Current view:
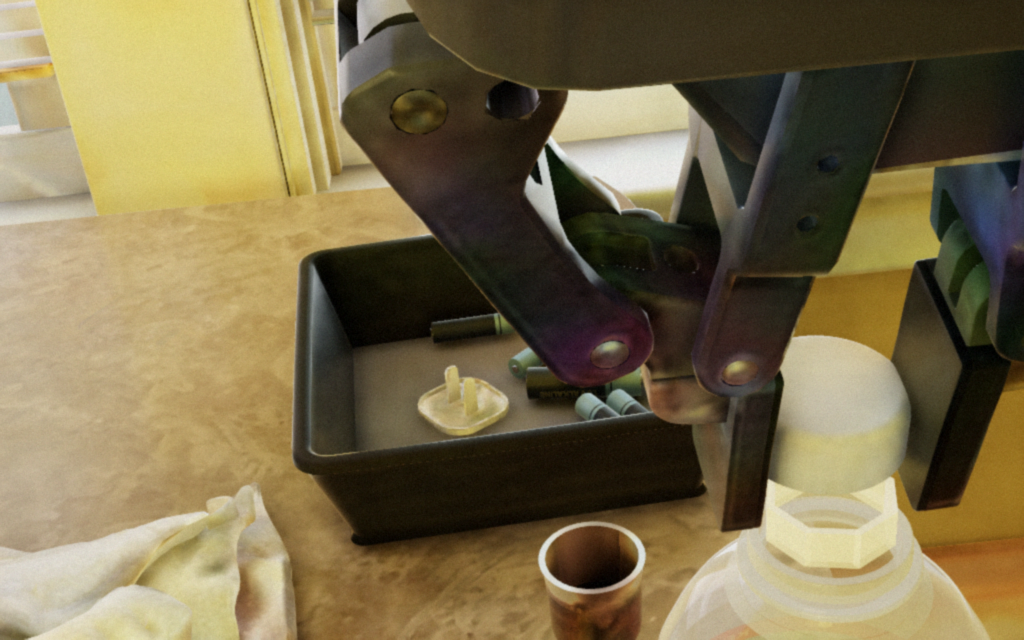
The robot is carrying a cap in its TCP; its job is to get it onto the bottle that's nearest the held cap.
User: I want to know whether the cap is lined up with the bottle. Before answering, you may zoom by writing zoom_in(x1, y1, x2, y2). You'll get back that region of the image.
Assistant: zoom_in(700, 320, 970, 590)
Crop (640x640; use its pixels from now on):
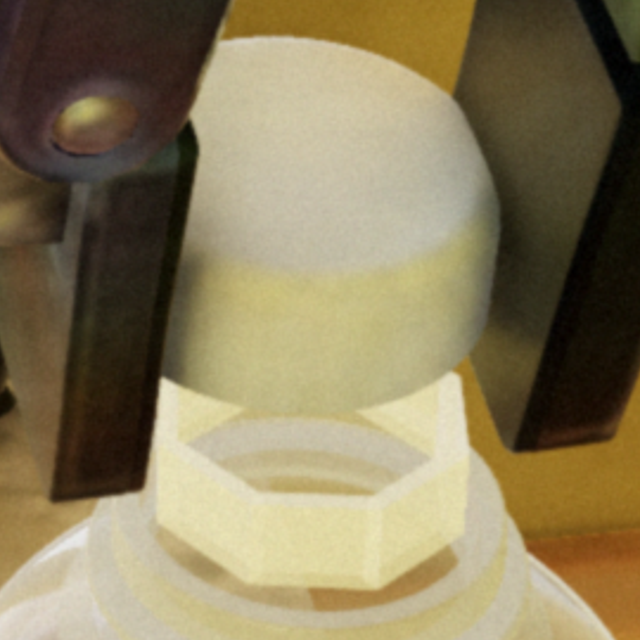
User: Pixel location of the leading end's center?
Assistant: (280, 271)
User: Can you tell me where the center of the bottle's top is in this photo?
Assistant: (309, 409)
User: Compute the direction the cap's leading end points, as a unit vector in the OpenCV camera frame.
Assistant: [0.04, 0.79, 0.61]
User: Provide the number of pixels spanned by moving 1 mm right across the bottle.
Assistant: 14.4
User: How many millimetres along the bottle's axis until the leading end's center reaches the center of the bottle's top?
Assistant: 13 mm
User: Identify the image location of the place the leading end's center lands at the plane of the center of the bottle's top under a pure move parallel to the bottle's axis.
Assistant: (275, 420)
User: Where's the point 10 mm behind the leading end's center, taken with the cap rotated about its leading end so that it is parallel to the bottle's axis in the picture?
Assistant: (285, 151)
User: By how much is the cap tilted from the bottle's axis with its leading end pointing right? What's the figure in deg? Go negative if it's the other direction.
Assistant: -3.8
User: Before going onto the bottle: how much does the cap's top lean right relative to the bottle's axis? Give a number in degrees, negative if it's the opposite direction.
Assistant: 3.8
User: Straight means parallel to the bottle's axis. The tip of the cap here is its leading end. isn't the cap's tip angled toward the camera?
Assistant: no
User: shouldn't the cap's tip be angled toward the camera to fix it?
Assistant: yes
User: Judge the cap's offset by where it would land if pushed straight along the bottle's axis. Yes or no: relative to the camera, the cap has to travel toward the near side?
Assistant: No
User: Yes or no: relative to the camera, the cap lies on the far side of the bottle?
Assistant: No
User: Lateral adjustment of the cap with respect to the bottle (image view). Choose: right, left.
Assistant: Right
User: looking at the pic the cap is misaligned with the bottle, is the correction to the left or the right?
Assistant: to the right
